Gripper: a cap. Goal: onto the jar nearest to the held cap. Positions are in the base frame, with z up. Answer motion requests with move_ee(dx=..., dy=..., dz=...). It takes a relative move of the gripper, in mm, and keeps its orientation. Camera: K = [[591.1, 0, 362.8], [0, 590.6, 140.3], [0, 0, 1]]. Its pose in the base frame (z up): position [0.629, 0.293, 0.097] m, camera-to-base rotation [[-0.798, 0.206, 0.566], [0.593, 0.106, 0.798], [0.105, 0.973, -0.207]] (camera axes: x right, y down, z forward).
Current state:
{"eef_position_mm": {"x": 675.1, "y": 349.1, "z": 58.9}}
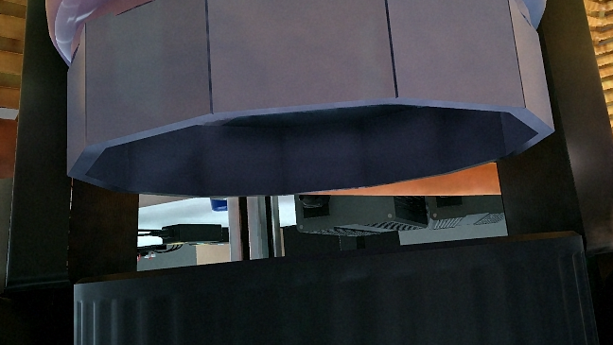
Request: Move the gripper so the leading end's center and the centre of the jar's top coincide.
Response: move_ee(dx=-4.5, dy=-6.6, dz=-8.8)
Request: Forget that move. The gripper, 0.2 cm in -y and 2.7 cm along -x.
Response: move_ee(dx=-27.0, dy=-2.0, dz=0.0)
